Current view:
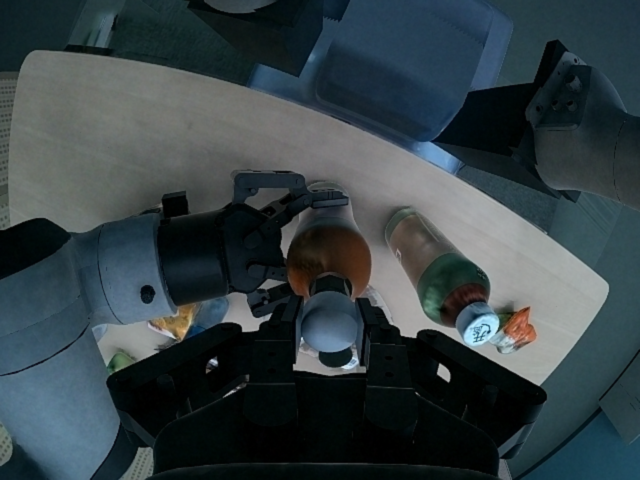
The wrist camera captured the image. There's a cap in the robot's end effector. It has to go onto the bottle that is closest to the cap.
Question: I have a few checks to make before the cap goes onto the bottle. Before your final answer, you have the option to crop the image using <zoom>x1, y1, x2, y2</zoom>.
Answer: <zoom>290, 250, 390, 350</zoom>
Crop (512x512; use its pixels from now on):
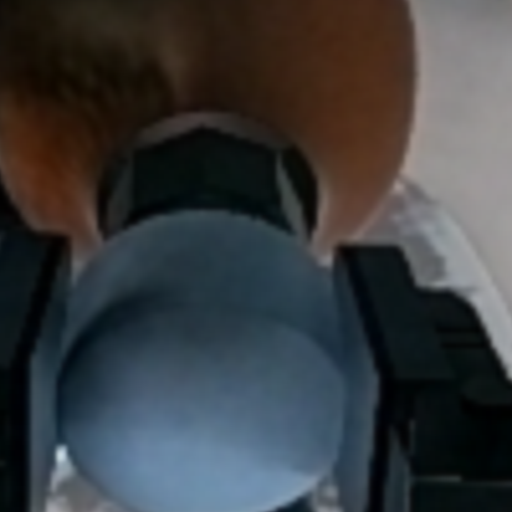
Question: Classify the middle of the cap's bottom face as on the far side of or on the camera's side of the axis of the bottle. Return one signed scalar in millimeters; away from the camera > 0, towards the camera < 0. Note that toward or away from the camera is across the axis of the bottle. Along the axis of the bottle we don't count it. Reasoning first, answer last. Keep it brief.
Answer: Leading end at [203, 320], bottle at [207, 271]
Gap along the axis ≈ 13.6 mm
Pushed straight on, it lands at [199, 251]
Its miss has a component of 20.7 px towards the camera
Scale that way ≈ 7.06 px/mm
Offset = 20.7 / 7.06 = 2.9 mm
Final answer: -2.9
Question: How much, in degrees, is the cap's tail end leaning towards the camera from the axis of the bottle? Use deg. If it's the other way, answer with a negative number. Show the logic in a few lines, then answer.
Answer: Leading end at [203, 320]
10 mm back along its center line: [203, 378]
If it were straight, that would be at [206, 378]
The difference has a component of 0.1 px away from the camera
At about 7.52 px/mm, that's 0.1 / 7.52 = 0.0 mm
Its tail end leans asin(0.0 / 10) = 0° that way
Final answer: 0
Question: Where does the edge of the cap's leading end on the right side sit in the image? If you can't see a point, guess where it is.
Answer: [341, 314]
